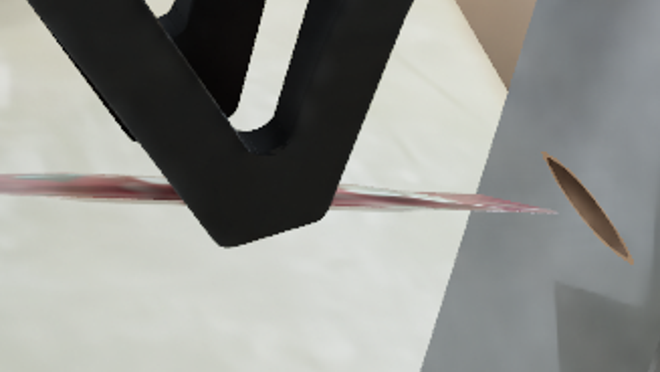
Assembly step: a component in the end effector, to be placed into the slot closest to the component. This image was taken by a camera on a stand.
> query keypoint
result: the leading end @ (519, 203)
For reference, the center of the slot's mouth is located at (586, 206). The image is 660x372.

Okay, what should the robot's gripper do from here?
It's lined up and straight, so push it straight in.
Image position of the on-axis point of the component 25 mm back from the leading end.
(356, 197)
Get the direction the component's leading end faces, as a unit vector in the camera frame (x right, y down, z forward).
[0.85, 0.01, 0.53]
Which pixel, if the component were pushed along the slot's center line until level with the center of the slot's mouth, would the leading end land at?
(586, 205)
